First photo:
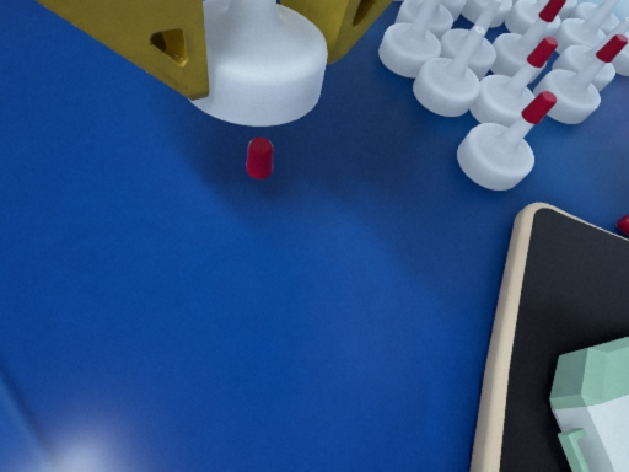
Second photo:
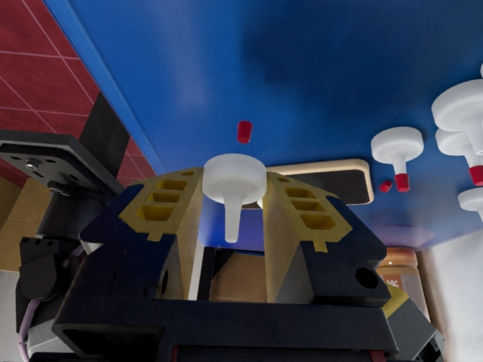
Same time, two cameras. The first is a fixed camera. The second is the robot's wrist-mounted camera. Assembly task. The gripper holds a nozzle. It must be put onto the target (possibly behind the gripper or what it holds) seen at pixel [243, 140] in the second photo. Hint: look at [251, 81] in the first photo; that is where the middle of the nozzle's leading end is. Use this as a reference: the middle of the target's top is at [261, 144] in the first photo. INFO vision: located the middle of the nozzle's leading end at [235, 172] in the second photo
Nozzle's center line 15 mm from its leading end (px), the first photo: [253, 12]
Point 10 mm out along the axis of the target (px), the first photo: [262, 118]
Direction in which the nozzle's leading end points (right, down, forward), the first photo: [-0.17, 0.56, 0.81]
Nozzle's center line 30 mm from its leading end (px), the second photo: [232, 228]
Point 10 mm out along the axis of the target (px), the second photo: [241, 156]
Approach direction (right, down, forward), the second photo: [0.10, -0.90, 0.43]
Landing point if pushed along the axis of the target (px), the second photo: [239, 138]
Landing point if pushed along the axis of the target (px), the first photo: [250, 143]

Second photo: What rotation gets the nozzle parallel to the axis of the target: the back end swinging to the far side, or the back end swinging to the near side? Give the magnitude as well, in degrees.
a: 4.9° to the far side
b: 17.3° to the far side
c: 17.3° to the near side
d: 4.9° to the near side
a

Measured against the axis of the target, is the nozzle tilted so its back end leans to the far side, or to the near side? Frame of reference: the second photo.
Near side

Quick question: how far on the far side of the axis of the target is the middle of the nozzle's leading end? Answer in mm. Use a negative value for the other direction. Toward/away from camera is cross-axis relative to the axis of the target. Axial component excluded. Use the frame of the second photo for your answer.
-2

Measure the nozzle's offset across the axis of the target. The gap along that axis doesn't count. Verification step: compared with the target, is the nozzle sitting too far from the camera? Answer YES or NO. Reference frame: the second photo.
NO

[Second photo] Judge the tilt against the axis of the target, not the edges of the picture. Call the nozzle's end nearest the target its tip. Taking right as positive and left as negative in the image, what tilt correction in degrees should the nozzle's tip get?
3.7°

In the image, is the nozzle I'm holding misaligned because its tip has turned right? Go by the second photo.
No
